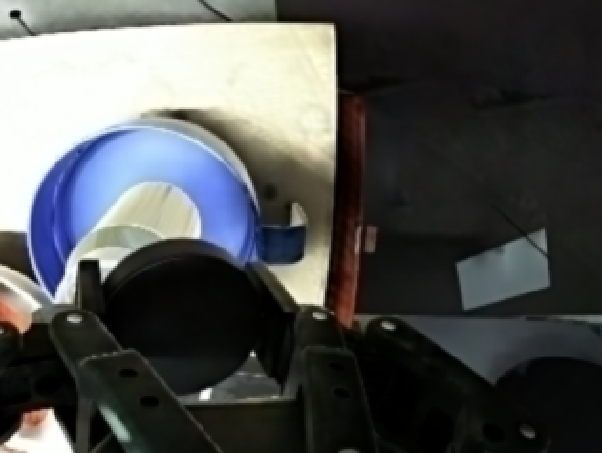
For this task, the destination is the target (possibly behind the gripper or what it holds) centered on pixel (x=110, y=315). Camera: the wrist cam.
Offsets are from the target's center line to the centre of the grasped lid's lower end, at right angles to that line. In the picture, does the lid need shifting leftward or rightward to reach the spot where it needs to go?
It needs shifting leftward.
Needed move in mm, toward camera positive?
-15.3 mm
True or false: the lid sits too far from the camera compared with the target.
False
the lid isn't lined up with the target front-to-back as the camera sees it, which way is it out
forward, toward the camera
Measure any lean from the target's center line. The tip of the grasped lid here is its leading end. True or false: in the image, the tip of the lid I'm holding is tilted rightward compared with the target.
False
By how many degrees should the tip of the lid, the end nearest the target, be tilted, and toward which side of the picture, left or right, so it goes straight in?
17° to the right
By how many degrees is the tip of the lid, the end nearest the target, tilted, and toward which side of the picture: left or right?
17° to the left
